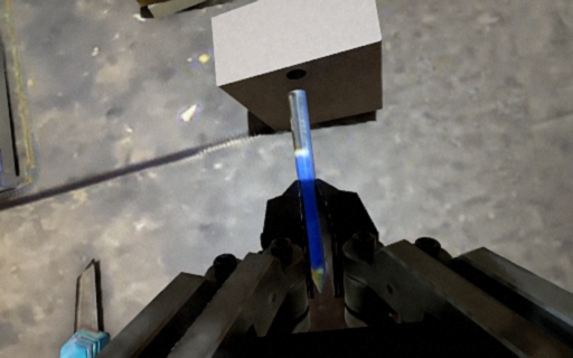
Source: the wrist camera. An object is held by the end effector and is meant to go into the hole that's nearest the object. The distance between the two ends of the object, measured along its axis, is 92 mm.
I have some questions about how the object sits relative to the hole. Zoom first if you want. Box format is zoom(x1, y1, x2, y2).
zoom(250, 50, 370, 170)
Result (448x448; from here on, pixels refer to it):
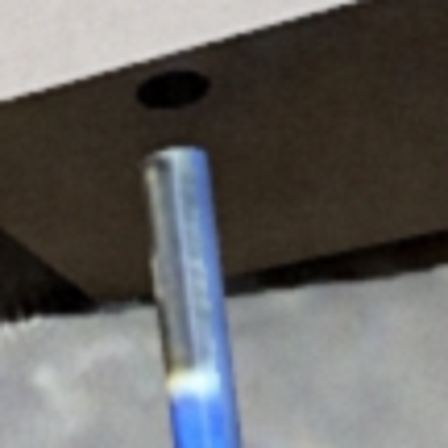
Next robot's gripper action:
Swing the object's tail end 9° closer to the camera, pivoting on its leading end. Shift the object 0.9 mm right and 3.5 mm closer to the camera. Then slide it straight in.
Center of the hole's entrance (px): [172, 90]
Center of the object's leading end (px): [173, 159]
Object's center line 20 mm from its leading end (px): [193, 322]
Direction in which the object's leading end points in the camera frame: [-0.12, -0.99, 0.00]
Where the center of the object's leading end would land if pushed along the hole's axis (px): [166, 105]
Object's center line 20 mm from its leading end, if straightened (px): [192, 316]
